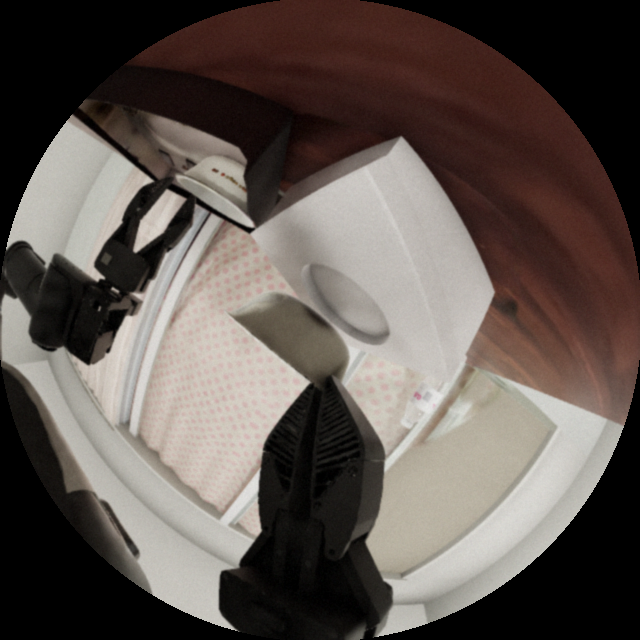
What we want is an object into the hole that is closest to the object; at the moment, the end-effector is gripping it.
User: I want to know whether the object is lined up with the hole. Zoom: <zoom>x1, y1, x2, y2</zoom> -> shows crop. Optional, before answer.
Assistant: <zoom>240, 200, 420, 380</zoom>
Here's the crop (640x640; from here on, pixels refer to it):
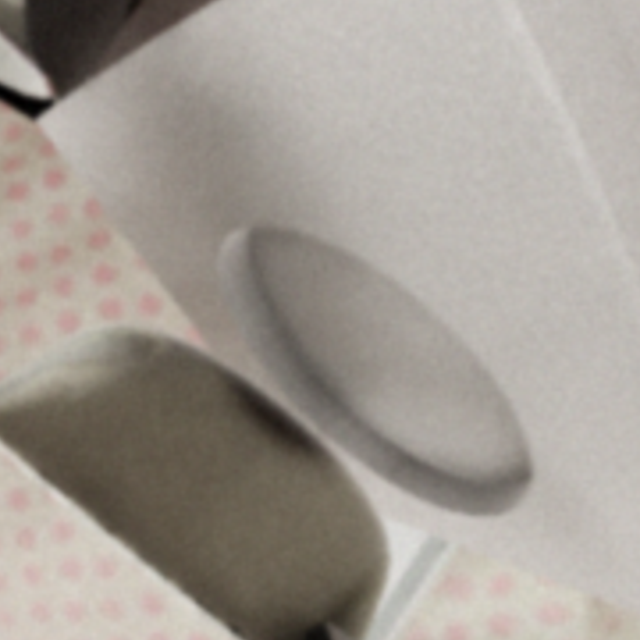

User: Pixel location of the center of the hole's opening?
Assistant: (363,383)

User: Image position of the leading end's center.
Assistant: (260,424)

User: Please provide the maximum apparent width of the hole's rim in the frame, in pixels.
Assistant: 395

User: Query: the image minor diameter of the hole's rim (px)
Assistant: 162

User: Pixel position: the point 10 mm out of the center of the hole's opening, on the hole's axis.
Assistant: (335,415)

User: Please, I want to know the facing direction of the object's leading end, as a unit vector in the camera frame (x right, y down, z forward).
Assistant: [0.61, -0.75, 0.26]

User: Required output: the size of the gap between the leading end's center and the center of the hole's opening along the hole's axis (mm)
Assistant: 21

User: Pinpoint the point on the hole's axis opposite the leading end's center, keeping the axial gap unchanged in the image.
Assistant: (302,451)

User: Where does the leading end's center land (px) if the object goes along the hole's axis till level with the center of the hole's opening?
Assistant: (321,360)

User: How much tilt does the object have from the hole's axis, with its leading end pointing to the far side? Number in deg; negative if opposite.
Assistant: -2.0

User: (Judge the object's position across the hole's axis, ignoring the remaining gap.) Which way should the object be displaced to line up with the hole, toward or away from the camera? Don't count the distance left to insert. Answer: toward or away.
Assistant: toward

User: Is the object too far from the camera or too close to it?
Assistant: Too far from the camera, by 7 mm.

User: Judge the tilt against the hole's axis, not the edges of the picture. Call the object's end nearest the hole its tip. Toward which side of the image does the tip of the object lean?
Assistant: Left

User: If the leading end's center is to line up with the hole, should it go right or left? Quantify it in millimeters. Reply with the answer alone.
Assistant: 11 mm right

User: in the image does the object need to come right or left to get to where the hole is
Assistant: right

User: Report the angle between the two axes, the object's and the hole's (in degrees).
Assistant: 4.4
